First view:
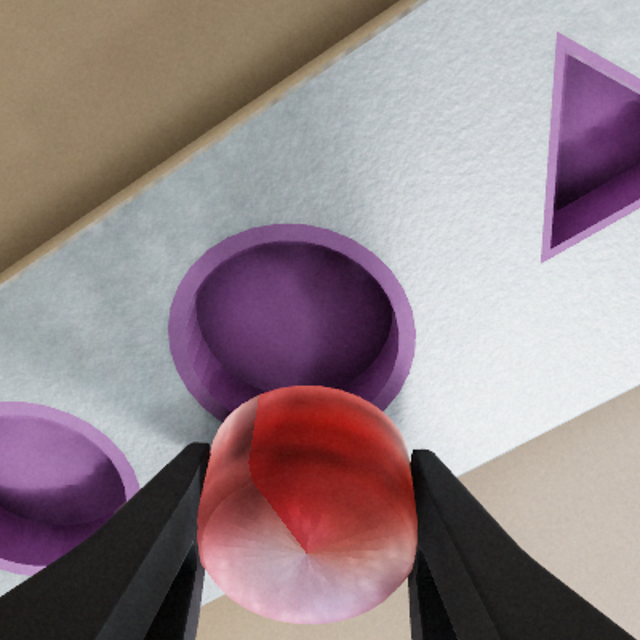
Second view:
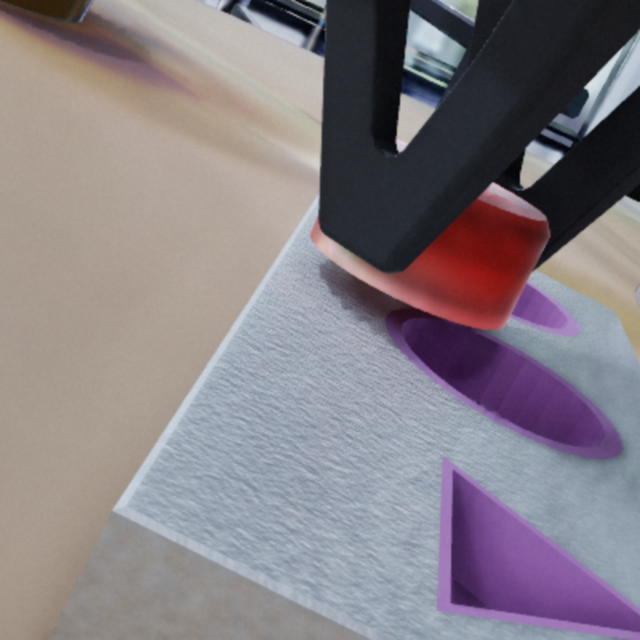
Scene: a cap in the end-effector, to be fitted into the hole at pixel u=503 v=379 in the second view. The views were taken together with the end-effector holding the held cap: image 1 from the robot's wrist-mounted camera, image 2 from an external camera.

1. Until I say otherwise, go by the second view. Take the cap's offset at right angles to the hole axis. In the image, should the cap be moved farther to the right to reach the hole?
Yes

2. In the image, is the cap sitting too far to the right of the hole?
No

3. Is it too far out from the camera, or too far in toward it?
Too far out from the camera, 6 mm.

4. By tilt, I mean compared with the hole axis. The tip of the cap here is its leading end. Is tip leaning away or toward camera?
toward

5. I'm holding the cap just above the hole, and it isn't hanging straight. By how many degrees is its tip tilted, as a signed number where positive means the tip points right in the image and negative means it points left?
3°

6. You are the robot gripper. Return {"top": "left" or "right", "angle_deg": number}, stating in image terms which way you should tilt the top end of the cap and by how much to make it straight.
{"top": "right", "angle_deg": 3}

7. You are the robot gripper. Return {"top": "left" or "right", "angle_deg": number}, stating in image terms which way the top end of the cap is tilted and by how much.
{"top": "left", "angle_deg": 3}
